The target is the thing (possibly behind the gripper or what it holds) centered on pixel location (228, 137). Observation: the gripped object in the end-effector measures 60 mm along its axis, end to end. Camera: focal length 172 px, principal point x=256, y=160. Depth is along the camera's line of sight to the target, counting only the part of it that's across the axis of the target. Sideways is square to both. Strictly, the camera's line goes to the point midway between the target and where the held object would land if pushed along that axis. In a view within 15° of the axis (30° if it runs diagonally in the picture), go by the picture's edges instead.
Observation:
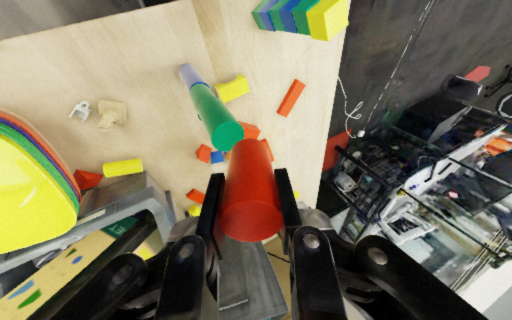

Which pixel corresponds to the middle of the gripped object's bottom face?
x=249, y=155
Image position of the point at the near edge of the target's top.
x=219, y=124
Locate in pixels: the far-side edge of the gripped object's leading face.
x=257, y=170
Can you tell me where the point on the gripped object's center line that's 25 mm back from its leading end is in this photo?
x=250, y=176
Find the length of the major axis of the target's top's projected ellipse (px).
35
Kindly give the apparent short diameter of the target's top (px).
29
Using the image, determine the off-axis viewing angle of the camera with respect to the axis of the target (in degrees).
35.9
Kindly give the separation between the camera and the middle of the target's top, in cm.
15.0 cm
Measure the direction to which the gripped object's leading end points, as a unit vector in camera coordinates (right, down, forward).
[-0.04, -0.55, 0.84]
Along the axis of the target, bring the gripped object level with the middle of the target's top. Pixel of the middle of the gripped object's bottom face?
x=236, y=136
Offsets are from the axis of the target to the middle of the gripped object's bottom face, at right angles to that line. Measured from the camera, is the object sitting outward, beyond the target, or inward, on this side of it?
Outward
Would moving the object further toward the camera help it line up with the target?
Yes
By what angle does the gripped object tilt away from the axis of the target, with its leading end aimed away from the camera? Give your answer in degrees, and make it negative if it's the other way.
16.8
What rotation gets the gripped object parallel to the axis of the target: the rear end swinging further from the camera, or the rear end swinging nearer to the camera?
Further
